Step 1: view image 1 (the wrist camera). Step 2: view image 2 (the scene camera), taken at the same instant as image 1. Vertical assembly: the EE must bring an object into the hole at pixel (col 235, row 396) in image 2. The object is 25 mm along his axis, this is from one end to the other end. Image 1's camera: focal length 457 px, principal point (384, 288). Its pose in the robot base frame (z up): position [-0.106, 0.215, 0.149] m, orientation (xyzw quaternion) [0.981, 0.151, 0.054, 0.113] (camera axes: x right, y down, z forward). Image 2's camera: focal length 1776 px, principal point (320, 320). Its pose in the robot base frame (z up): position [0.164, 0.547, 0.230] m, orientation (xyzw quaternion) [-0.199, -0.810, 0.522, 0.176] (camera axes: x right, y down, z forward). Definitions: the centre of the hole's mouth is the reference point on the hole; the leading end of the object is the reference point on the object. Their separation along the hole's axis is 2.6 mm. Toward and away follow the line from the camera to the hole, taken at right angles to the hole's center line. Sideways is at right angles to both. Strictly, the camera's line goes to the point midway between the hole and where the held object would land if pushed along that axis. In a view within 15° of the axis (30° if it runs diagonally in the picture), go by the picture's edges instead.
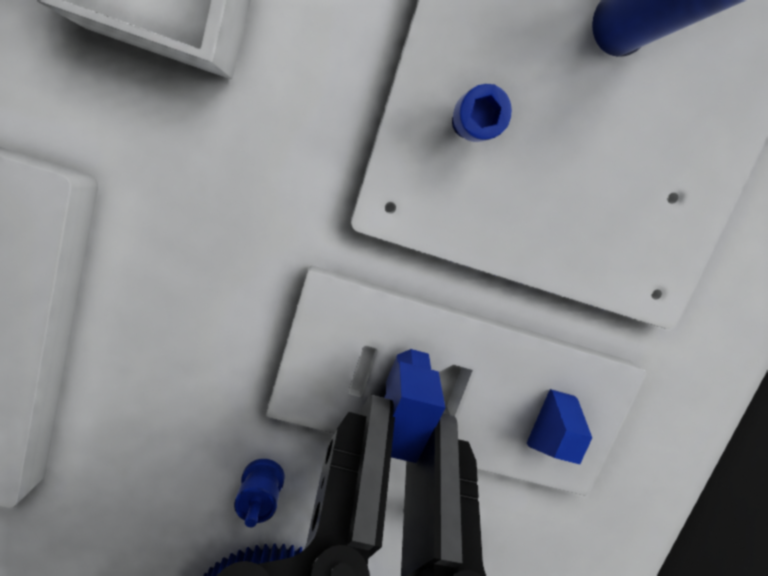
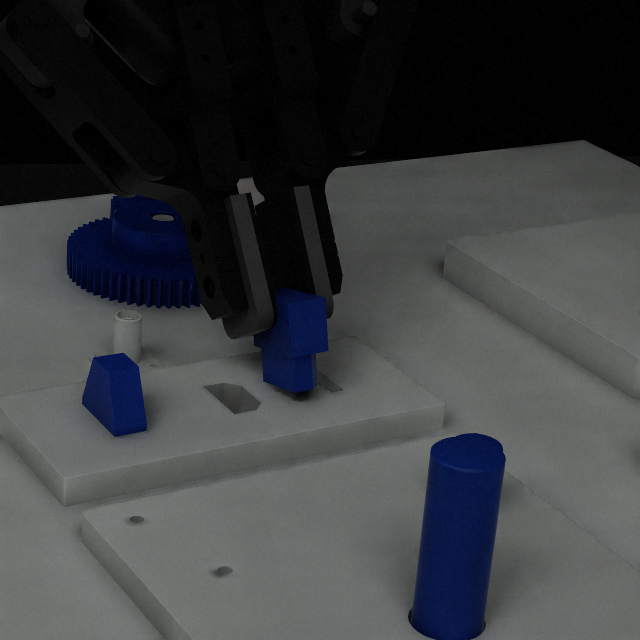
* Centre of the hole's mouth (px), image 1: (448, 391)
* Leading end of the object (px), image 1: (405, 372)
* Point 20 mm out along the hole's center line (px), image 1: (462, 424)
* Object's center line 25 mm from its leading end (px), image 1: (410, 430)
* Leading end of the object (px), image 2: (293, 384)
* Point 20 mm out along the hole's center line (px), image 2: (239, 330)
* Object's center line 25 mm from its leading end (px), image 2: (287, 296)
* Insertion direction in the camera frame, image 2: [-0.08, 0.92, 0.39]
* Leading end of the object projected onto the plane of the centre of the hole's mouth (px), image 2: (292, 392)
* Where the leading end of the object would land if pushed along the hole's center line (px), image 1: (404, 368)
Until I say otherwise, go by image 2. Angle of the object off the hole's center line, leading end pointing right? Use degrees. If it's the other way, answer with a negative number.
+8
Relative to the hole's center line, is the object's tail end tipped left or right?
Left
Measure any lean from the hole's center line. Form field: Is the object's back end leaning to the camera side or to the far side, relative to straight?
The back end leans 11° to the far side.
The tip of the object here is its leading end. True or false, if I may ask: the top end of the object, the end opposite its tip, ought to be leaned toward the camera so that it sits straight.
True
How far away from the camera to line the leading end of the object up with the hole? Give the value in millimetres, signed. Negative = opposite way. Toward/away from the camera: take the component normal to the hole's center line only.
-5
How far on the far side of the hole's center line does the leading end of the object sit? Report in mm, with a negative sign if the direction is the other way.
+5
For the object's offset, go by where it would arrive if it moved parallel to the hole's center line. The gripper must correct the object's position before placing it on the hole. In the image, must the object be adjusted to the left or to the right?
To the left
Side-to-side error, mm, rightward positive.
16 mm
